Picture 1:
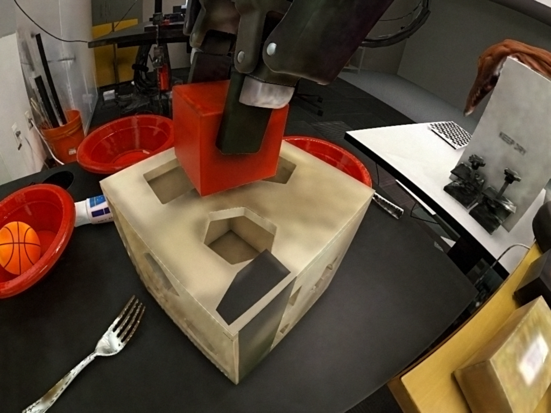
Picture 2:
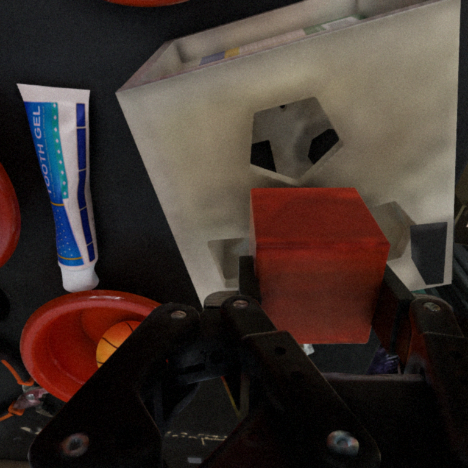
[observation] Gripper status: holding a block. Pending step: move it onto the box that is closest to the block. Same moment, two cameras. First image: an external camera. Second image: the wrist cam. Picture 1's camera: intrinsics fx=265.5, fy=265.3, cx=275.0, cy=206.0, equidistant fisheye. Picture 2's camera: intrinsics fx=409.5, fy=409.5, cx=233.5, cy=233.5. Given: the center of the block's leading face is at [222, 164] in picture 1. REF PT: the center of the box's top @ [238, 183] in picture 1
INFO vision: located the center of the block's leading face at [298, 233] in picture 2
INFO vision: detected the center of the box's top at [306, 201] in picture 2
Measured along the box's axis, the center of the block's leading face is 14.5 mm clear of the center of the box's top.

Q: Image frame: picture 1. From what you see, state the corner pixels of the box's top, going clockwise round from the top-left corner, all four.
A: [98, 181], [243, 119], [376, 189], [234, 338]
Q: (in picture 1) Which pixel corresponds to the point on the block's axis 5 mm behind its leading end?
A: [223, 157]
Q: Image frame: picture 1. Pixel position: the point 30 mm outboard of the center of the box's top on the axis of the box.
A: [240, 143]
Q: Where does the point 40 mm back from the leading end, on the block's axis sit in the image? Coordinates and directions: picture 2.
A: [314, 288]
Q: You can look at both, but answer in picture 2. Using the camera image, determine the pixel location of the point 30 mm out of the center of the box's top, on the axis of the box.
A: [317, 236]
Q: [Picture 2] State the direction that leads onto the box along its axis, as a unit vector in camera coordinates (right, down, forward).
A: [0.00, -0.55, 0.84]
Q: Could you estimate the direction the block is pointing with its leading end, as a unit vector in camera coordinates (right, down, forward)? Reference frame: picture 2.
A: [-0.01, -0.52, 0.85]
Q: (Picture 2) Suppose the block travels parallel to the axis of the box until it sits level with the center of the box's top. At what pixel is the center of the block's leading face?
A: [295, 217]
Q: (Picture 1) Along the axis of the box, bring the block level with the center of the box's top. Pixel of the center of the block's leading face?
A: [222, 183]
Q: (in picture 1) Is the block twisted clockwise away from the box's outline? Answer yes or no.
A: Yes
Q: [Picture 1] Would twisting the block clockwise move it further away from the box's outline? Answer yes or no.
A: Yes
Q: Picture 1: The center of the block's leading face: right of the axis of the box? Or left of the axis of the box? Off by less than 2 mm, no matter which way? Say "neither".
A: Left
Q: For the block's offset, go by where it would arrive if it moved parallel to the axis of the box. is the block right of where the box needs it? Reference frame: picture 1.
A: no
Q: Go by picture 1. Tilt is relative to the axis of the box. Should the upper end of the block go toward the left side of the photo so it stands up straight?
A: Yes
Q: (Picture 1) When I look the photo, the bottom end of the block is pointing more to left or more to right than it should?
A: left
